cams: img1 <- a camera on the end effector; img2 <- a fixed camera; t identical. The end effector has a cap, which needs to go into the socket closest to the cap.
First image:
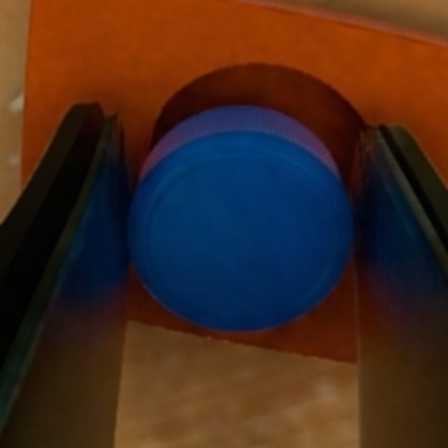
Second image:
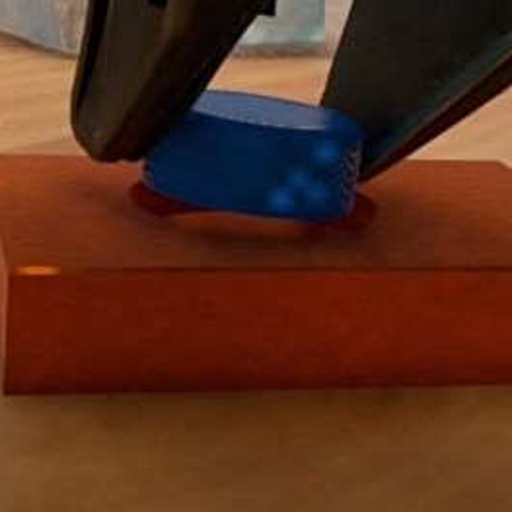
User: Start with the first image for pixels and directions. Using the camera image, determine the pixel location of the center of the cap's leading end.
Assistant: [240, 205]
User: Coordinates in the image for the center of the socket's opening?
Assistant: [258, 183]
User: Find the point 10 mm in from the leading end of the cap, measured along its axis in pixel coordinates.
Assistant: [240, 238]
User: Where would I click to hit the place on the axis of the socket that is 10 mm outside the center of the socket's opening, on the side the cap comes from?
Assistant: [254, 214]
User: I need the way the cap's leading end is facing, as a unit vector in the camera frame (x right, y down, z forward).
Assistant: [0.03, -0.35, 0.93]
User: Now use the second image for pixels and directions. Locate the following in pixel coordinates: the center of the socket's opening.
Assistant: [253, 199]
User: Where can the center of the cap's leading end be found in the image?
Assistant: [246, 190]
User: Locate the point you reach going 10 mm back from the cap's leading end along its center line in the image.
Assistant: [256, 121]
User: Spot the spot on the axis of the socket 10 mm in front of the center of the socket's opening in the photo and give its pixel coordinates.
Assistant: [258, 131]
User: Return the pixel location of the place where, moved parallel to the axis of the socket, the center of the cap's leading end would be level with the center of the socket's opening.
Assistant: [245, 204]
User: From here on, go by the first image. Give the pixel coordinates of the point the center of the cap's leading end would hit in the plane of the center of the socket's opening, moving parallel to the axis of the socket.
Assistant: [241, 199]
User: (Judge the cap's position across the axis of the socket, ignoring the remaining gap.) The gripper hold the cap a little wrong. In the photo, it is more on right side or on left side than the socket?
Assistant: Left side
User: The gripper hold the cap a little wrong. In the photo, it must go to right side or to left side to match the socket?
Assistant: Right side
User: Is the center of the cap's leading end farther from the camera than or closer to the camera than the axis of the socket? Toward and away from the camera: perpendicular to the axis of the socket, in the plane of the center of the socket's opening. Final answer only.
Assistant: farther
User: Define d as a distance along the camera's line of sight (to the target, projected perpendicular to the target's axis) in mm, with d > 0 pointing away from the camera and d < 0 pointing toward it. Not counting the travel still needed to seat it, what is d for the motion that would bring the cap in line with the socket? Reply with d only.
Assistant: -3.0
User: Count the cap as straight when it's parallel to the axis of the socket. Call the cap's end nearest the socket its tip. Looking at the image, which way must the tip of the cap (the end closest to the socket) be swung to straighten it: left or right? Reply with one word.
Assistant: right
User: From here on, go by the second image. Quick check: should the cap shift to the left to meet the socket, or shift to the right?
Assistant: It should shift to the right.
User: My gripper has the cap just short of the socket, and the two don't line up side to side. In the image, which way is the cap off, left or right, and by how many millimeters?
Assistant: Left, 1.1 mm
